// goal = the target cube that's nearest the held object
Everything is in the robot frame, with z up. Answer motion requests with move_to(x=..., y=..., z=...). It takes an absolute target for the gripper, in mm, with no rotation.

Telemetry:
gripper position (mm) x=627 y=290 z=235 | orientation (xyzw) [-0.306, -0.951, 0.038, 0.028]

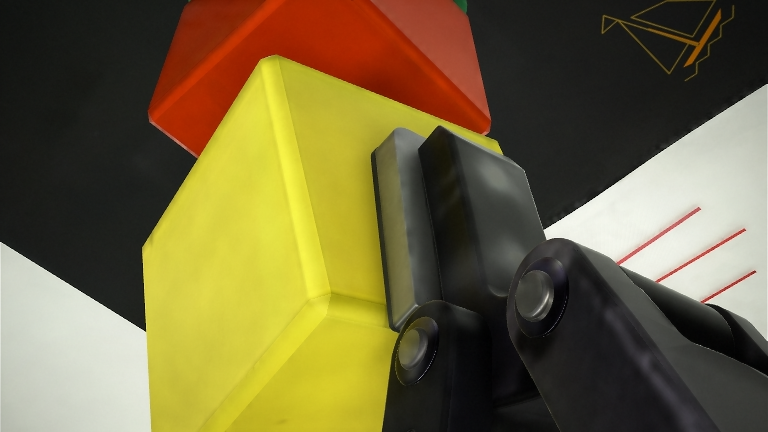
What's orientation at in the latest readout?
[-0.306, -0.951, 0.038, 0.028]

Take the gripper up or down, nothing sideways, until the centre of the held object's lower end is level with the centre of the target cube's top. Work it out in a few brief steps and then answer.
Now at x=627 y=290 z=235
Move by x=0 y=0 z=-18
x: 627 + 0 = 627
y: 290 + 0 = 290
z: 235 - 18 = 217
Final answer: move_to(x=627, y=290, z=217)
